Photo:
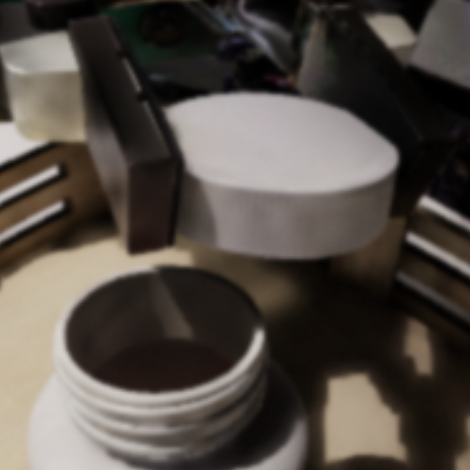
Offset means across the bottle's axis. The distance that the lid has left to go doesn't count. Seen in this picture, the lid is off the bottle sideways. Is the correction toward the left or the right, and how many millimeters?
Toward the left, 17.4 mm
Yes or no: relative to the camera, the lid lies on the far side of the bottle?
Yes
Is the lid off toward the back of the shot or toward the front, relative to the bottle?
Toward the back
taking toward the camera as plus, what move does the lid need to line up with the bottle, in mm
+16.6 mm
